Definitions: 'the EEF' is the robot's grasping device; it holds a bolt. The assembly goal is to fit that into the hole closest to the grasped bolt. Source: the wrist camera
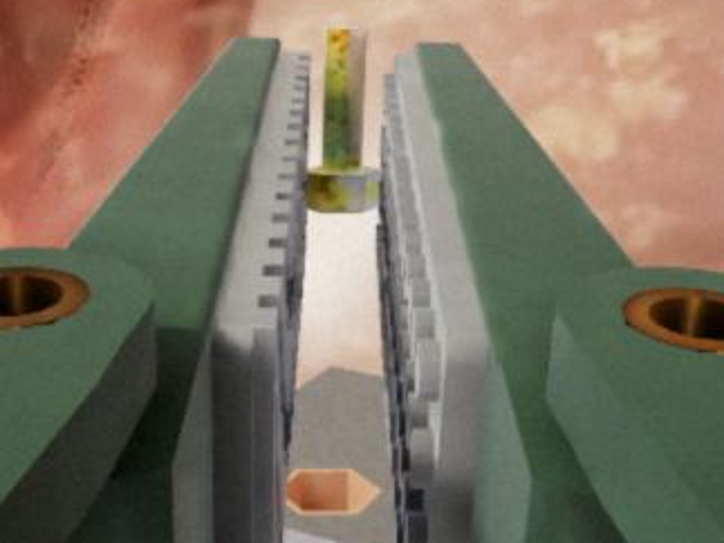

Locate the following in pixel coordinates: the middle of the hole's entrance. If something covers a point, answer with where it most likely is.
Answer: (326, 490)
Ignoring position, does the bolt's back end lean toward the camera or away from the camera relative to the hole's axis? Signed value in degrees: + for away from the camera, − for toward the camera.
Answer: 5
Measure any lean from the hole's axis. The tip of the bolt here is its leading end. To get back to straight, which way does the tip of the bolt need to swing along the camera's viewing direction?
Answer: Away from the camera
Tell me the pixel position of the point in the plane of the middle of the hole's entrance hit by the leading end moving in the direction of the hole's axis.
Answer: (343, 477)
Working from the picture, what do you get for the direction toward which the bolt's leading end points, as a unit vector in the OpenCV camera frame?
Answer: [0.02, 0.96, 0.27]
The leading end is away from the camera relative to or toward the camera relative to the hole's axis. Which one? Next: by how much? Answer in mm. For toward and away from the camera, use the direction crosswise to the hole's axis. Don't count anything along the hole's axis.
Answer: Away, 3.1 mm
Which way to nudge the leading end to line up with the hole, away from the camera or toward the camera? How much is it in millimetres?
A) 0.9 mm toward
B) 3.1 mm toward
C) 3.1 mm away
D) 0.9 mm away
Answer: B
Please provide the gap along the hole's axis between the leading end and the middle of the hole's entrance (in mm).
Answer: 30.7 mm
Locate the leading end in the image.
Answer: (340, 207)
